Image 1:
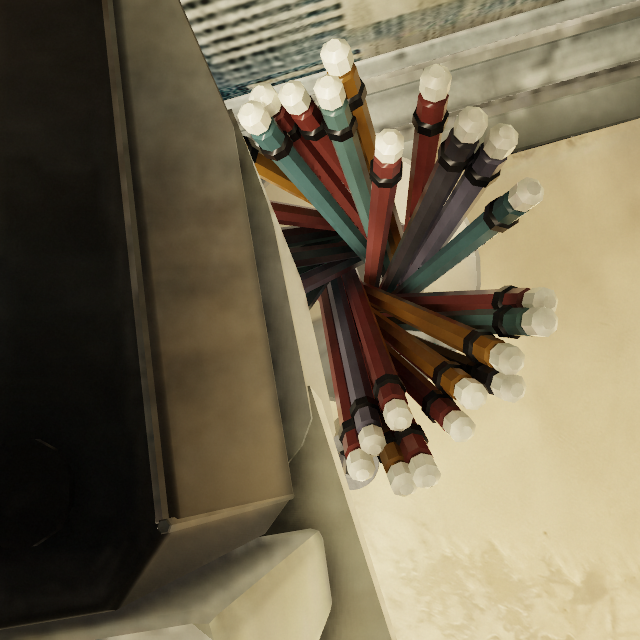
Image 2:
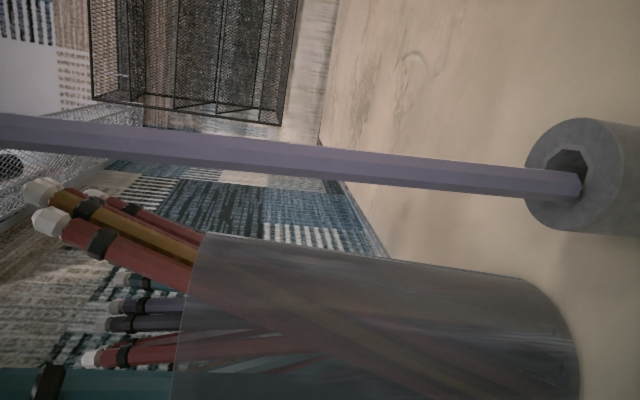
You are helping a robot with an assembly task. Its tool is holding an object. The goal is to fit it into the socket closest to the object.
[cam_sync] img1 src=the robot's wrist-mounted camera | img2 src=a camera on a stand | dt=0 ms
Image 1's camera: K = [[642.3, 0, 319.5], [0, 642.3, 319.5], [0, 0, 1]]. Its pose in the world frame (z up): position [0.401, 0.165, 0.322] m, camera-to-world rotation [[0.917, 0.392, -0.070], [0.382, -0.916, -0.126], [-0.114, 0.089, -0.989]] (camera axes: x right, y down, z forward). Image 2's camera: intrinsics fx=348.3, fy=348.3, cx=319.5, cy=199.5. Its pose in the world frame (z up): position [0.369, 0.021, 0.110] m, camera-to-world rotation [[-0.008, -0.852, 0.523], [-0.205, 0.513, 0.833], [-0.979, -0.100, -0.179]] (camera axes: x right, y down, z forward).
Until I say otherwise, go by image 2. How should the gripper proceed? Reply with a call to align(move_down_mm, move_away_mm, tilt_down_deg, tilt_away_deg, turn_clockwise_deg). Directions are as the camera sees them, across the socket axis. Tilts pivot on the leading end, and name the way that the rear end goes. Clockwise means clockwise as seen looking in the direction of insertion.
align(-2.8, 4.1, -1, -4, 0)
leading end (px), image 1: (338, 460)
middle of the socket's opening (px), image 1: (349, 461)
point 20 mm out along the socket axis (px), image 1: (346, 476)
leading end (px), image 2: (571, 187)
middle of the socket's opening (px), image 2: (563, 174)
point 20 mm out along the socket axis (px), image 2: (488, 164)
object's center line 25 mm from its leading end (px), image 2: (466, 177)
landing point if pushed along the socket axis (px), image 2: (576, 188)
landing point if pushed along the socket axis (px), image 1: (338, 459)
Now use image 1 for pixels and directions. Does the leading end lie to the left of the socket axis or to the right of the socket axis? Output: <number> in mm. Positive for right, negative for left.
-5.0
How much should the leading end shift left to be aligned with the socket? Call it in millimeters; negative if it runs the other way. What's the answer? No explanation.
-5.0
